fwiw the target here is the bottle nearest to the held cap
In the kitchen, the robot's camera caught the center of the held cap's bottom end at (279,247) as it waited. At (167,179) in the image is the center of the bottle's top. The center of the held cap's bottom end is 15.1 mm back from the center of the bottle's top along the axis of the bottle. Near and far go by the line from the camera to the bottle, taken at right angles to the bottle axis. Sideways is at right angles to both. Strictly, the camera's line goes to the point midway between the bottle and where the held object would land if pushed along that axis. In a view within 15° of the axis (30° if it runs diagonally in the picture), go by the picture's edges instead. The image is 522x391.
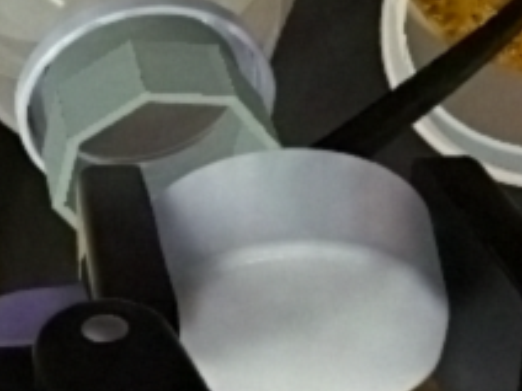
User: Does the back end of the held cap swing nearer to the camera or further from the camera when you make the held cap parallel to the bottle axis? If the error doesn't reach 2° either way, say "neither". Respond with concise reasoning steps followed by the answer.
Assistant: If it were straight, the held cap would be seen about 48° from end-on
It's seen about 52° from end-on
Its back end leans 52 - 48 = 4° further from the camera, so its leading end points nearer to the camera
Answer: nearer

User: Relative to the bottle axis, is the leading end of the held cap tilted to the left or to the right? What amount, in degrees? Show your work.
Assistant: Leading end at (279,247)
10 mm back along its center line: (287,318)
If it were straight, that would be at (303,311)
The difference has a component of 17.1 px to the left
At about 9.29 px/mm, that's 17.1 / 9.29 = 1.8 mm
Its back end leans asin(1.8 / 10) = 10° that way, so its leading end points to the right
Answer: right, 10°
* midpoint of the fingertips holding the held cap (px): (269,234)
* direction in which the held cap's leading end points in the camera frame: [0.06, -0.72, 0.69]
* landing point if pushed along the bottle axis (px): (245,160)
